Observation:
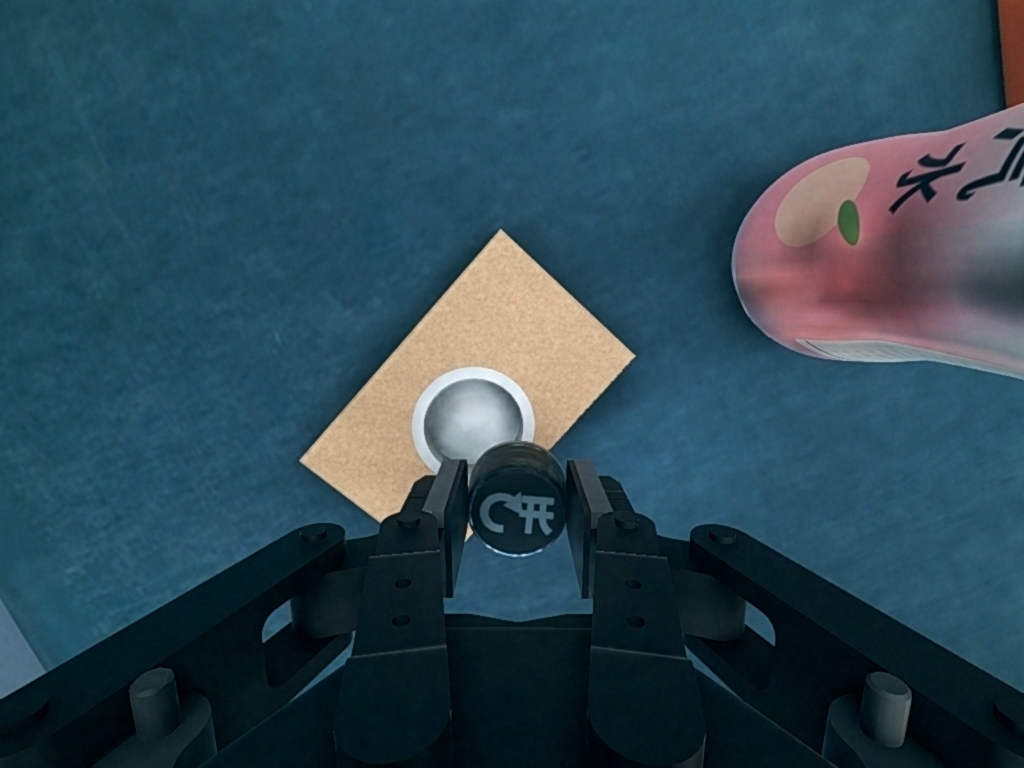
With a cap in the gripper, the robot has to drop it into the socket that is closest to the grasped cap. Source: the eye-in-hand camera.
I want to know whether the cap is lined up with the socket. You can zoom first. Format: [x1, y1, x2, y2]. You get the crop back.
[360, 280, 670, 590]
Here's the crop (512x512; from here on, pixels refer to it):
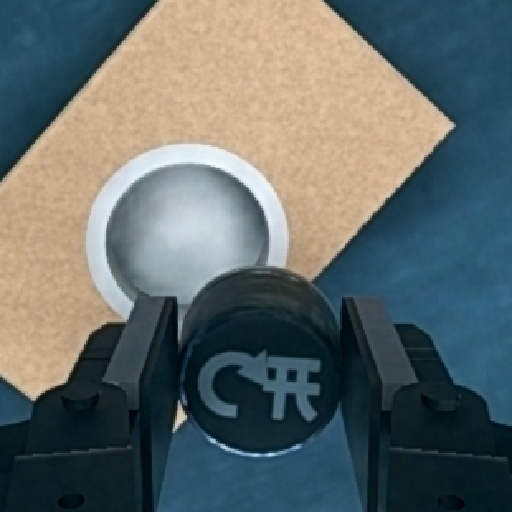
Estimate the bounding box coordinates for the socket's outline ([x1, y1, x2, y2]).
[105, 162, 269, 321]
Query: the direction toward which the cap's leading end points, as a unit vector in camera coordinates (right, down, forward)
[0.02, -0.25, 0.97]
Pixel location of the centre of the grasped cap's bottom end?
[260, 338]
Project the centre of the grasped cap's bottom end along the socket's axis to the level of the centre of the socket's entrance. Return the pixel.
[250, 301]
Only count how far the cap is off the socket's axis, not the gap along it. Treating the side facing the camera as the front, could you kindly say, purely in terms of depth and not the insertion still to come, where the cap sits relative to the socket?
Behind it
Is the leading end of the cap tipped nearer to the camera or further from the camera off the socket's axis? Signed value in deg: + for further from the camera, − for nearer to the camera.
-3
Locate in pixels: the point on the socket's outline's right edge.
[269, 230]
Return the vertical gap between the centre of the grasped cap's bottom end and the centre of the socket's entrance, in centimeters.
2.2
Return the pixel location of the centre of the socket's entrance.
[188, 243]
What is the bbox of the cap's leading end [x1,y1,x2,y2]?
[181, 263, 339, 409]
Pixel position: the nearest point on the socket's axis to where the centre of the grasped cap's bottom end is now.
[189, 273]
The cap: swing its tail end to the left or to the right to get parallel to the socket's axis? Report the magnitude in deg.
6° right
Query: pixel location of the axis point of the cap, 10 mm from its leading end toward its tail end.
[259, 362]
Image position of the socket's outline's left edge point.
[106, 257]
